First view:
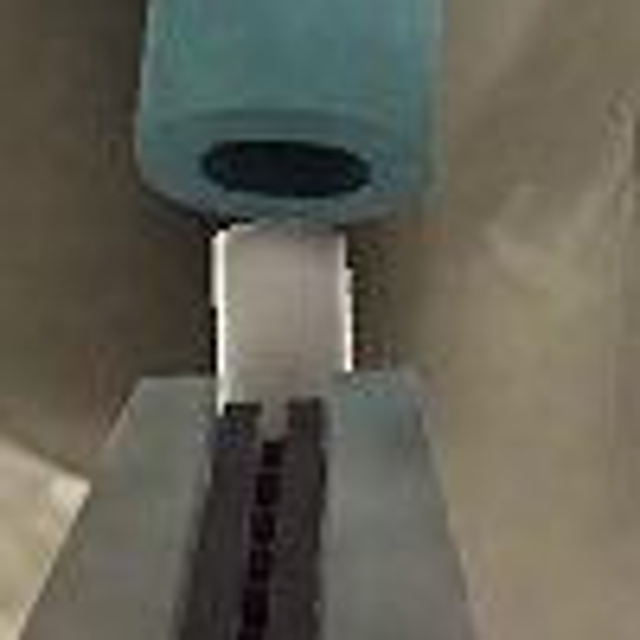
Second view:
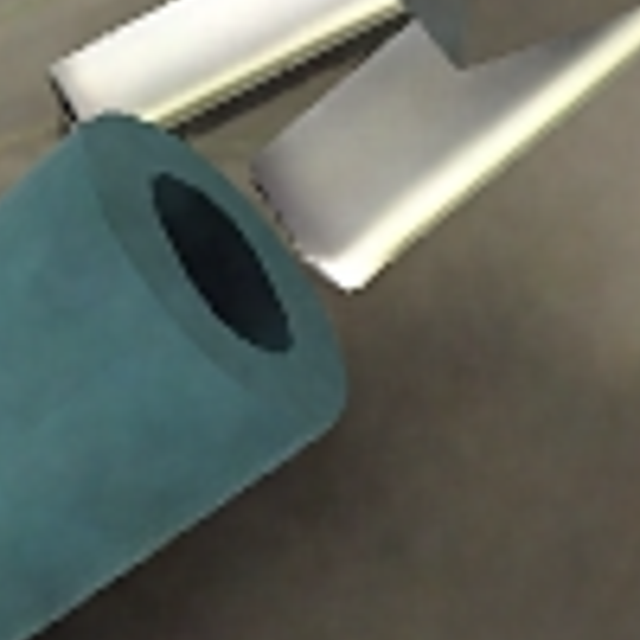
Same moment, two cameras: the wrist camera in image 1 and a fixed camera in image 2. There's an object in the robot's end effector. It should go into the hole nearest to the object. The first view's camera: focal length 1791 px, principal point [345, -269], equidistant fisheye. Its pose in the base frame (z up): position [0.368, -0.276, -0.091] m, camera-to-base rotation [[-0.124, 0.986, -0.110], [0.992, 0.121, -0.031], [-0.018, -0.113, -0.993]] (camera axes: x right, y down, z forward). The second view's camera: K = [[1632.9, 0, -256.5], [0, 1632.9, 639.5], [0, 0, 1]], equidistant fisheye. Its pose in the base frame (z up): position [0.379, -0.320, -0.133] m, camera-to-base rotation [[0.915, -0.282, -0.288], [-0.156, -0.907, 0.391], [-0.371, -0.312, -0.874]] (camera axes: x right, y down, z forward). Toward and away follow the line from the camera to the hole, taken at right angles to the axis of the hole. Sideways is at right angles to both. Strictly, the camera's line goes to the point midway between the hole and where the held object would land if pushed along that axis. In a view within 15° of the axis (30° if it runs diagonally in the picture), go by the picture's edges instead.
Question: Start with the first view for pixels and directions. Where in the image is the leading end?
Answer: [279, 233]

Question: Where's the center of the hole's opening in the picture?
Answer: [284, 170]

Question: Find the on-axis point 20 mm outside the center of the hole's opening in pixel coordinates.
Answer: [264, 489]

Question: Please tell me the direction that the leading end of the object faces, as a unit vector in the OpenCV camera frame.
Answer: [-0.05, -0.85, 0.52]

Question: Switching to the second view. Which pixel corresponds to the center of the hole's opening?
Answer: [222, 262]

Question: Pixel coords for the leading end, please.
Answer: [295, 228]

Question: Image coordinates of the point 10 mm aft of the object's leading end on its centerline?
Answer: [457, 95]

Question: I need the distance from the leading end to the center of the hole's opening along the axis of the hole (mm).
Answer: 4

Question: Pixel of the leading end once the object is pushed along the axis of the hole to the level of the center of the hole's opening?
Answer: [241, 272]

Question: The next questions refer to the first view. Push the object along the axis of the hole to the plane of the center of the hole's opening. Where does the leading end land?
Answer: [283, 179]

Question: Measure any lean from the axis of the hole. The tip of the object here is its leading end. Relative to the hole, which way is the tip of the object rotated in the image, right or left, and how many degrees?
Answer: Left, 6 degrees

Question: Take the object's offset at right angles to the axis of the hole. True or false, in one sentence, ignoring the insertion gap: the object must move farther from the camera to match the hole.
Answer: False, it must not move farther from the camera.

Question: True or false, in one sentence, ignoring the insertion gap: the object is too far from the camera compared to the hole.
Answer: True, it is too far from the camera.

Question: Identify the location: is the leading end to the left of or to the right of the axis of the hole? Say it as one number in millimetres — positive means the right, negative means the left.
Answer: 0

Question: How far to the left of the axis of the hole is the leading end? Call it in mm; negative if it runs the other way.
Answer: 0

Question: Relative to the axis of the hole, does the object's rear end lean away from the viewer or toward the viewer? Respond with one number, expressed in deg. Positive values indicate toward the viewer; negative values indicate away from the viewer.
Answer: -6

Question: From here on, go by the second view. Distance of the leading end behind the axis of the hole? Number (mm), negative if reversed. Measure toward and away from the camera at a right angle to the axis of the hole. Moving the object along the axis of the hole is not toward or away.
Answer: 1

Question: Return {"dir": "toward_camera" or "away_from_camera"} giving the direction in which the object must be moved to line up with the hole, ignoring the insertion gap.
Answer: {"dir": "toward_camera"}
